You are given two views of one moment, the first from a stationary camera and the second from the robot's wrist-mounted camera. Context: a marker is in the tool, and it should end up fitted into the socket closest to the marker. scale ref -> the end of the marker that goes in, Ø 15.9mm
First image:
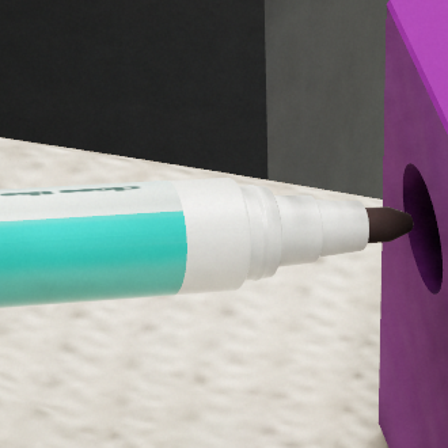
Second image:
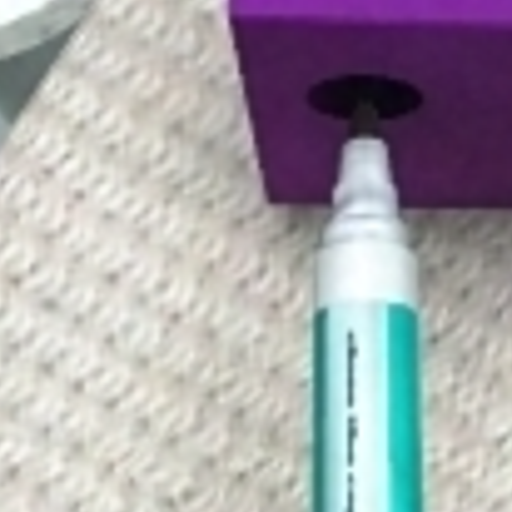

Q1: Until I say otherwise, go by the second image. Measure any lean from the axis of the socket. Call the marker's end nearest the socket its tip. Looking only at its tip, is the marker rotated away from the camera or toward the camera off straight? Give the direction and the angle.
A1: Away from the camera, 11°

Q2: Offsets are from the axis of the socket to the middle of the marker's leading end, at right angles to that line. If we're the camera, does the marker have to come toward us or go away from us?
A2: away from us

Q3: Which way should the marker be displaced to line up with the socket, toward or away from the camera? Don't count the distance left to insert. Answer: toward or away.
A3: away

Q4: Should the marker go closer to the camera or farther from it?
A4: Farther
